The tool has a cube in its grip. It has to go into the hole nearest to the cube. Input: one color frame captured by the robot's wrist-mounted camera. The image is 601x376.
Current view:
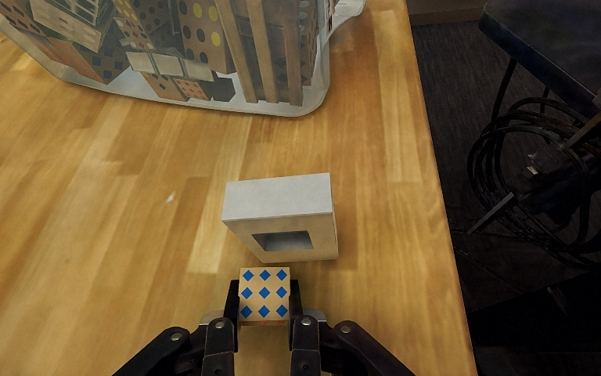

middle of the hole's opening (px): (284, 242)
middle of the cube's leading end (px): (265, 272)
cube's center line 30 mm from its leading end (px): (263, 322)
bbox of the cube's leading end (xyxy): [240, 265, 290, 277]
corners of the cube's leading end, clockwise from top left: (240, 265), (290, 266), (287, 277), (244, 277)
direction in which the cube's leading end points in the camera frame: [-0.01, -0.86, 0.50]
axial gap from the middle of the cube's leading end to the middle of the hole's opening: 15 mm
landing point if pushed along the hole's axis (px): (267, 249)
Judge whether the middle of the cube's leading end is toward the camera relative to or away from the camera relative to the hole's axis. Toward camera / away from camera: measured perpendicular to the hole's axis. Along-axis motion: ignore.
away
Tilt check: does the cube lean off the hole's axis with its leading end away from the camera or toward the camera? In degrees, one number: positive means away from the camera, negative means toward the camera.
0
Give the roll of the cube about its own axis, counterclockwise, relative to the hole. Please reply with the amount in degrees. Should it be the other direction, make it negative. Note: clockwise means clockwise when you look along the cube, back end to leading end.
-14
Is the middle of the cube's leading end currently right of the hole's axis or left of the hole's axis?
left
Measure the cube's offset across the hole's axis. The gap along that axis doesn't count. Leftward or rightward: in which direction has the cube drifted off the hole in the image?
Leftward
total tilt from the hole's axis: 0°
